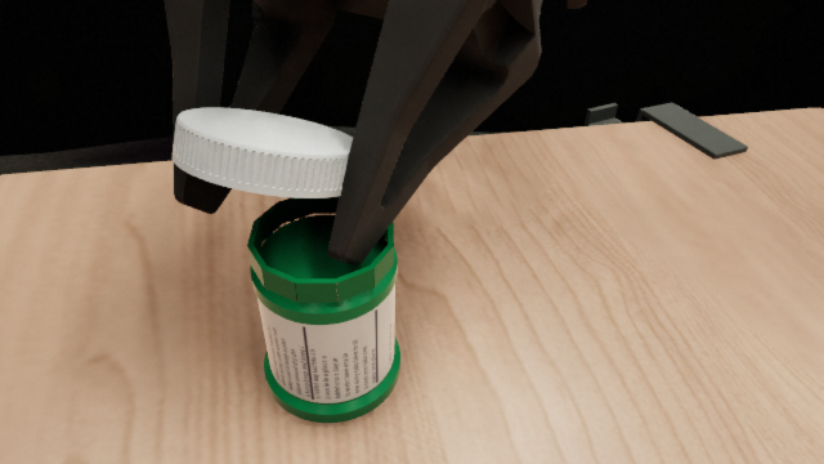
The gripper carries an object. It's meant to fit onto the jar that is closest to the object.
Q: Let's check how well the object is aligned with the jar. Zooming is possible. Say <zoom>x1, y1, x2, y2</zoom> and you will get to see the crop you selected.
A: <zoom>80, 0, 500, 420</zoom>
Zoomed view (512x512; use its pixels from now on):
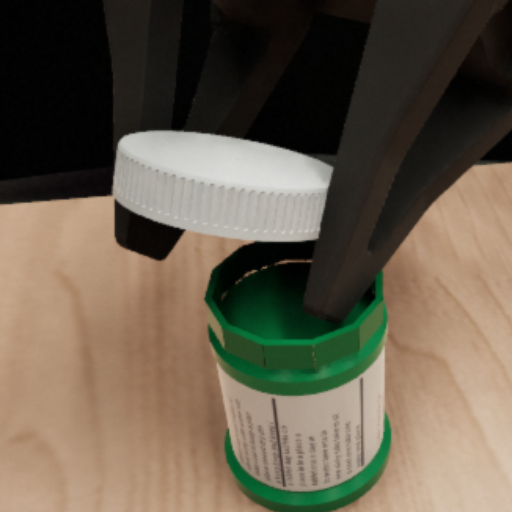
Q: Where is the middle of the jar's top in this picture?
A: (296,284)
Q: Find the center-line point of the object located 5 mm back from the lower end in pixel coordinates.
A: (233,179)
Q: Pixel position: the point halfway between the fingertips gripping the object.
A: (226,286)
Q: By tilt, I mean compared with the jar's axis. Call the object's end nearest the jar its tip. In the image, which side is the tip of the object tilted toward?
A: Left
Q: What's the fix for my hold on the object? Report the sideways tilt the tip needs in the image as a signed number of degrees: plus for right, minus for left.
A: 15°
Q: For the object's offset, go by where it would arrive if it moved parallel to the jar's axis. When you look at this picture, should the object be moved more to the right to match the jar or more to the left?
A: right
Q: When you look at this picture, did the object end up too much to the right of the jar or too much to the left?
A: left
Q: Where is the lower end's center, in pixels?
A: (229,205)
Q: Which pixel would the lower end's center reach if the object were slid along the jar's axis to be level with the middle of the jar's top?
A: (239,272)
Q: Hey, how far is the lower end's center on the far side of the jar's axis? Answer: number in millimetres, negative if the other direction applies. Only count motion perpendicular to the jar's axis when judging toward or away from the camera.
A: +6
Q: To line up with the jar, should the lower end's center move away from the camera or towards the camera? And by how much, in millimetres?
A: 6 mm towards
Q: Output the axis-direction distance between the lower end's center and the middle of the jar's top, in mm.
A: 16
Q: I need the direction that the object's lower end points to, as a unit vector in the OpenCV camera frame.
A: [-0.21, 0.93, 0.31]
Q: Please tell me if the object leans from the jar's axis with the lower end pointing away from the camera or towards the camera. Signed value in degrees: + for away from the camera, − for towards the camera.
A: -18
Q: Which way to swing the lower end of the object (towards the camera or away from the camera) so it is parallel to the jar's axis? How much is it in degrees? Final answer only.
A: 18 deg away
